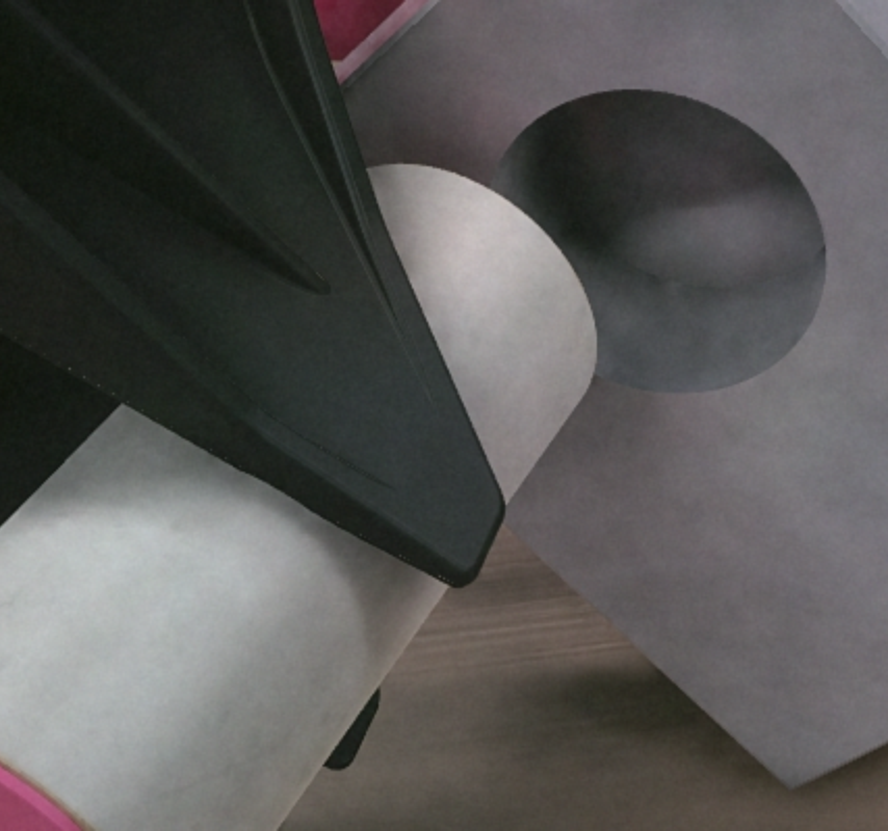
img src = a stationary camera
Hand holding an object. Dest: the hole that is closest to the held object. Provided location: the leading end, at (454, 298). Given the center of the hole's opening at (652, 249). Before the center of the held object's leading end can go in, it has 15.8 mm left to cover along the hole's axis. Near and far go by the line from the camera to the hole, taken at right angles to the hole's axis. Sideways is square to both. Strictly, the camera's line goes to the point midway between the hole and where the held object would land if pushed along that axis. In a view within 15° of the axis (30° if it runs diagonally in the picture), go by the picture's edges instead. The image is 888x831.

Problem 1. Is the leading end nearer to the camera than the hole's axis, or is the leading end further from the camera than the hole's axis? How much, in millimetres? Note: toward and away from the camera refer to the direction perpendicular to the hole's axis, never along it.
further, 11.4 mm
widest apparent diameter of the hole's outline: 350 px
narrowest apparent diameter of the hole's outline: 290 px
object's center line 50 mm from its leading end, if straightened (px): (314, 530)

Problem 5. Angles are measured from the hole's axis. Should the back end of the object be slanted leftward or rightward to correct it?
It should be slanted rightward.

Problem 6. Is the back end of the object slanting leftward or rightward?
It slants leftward.
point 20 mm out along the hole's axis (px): (616, 327)

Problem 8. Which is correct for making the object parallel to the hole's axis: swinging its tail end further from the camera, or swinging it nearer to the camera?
nearer

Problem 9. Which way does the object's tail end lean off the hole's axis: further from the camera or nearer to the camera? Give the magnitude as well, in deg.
further, 8°
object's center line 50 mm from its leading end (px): (253, 540)
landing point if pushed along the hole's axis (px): (490, 238)
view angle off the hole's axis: 34°
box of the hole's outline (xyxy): [485, 89, 826, 392]
